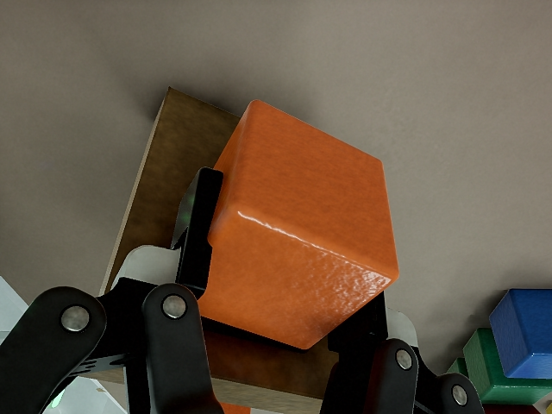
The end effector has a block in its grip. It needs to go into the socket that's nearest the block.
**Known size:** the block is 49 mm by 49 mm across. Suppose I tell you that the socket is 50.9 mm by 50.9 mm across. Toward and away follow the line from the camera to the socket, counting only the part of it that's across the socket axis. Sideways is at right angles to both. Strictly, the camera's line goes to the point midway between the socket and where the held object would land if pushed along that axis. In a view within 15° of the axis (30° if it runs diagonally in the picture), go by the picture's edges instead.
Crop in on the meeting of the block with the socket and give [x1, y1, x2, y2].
[70, 114, 370, 414]
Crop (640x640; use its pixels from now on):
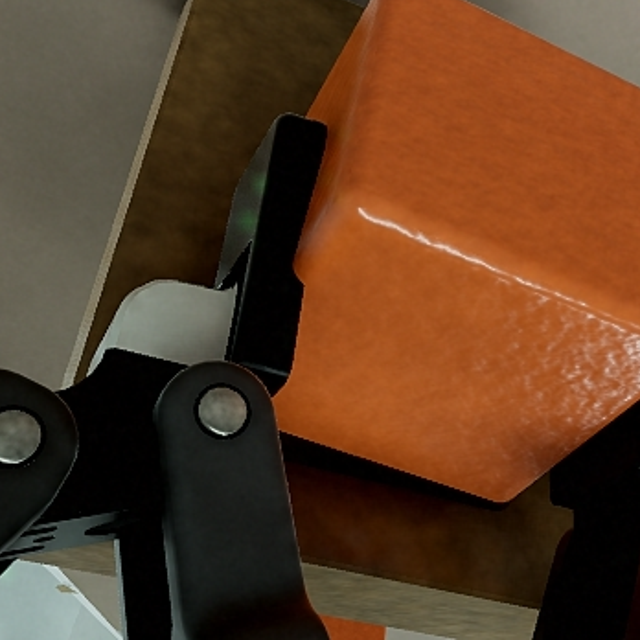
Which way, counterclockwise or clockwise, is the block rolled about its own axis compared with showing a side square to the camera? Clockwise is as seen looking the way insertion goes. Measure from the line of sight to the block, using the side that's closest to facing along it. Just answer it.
counterclockwise
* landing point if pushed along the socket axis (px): (370, 341)
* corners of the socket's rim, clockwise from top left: (263, 169), (510, 256), (510, 514), (206, 441)
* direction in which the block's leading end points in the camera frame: [-0.46, 0.61, 0.65]
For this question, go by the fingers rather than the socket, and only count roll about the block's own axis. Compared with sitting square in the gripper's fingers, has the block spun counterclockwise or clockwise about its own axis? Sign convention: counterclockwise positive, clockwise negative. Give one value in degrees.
-6
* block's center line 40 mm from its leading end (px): (504, 180)
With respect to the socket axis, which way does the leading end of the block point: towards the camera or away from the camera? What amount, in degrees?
towards, 4 degrees
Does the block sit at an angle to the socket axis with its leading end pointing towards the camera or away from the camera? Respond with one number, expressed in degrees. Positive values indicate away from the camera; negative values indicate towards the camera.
-4
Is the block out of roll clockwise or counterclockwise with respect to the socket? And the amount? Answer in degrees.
clockwise, 5 degrees
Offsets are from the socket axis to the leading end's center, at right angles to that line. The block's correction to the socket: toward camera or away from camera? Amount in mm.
Away from camera, 2.6 mm.
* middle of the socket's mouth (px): (381, 334)
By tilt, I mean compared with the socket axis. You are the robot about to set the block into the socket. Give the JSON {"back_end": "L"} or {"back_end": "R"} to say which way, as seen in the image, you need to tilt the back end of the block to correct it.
{"back_end": "R"}
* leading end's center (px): (381, 330)
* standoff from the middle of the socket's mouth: 4.2 mm
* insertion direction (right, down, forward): [-0.47, 0.53, 0.71]
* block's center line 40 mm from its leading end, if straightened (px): (507, 202)
